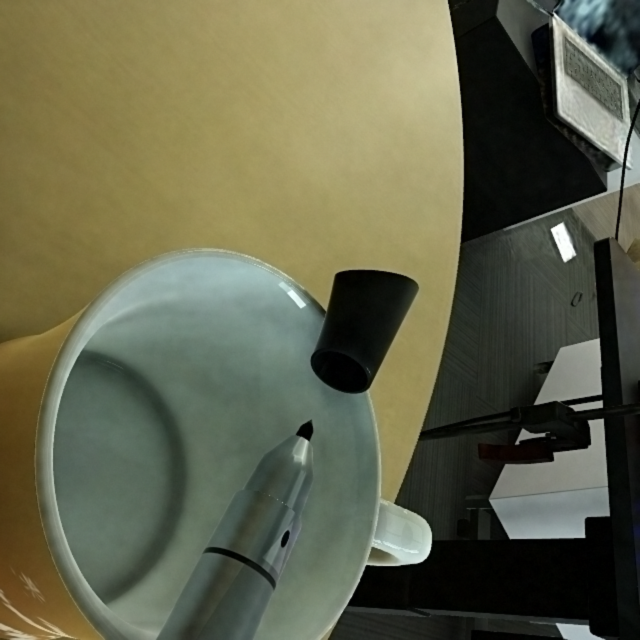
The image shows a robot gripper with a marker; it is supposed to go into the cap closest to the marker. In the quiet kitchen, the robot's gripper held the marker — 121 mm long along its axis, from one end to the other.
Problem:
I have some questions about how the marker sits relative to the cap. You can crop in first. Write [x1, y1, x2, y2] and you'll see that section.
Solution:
[180, 270, 440, 530]
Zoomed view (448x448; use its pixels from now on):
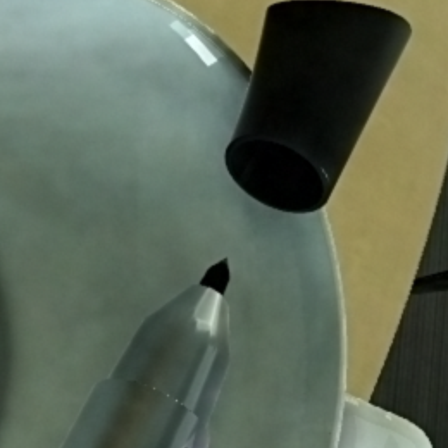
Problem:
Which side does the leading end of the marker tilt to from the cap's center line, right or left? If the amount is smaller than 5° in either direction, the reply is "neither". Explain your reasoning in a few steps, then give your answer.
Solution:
Leading end at (227, 256)
20 mm back along its center line: (164, 387)
If it were straight, that would be at (160, 384)
The difference has a component of 4.8 px right
At about 8.46 px/mm, that's 4.8 / 8.46 = 0.6 mm
Its rear end leans asin(0.6 / 20) = 2° that way, so its leading end points left
=> neither
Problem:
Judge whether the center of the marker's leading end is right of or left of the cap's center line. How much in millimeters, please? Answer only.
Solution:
left, 0.8 mm
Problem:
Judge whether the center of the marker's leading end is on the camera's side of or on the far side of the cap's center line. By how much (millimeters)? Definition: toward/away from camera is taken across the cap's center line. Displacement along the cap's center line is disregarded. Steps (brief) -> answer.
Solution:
Leading end at (227, 256), cap at (276, 175)
Gap along the axis ≈ 16.6 mm
Pushed straight in, it lands at (274, 166)
Its miss has a component of 6.9 px towards the camera
Scale that way ≈ 4.29 px/mm
Offset = 6.9 / 4.29 = 1.6 mm
=> camera's side, 1.6 mm
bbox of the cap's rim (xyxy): [231, 139, 323, 209]
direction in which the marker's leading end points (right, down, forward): [0.37, -0.67, 0.64]
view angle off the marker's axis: 58°
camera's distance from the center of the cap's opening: 15.6 cm
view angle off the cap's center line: 53°
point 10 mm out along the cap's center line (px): (249, 228)
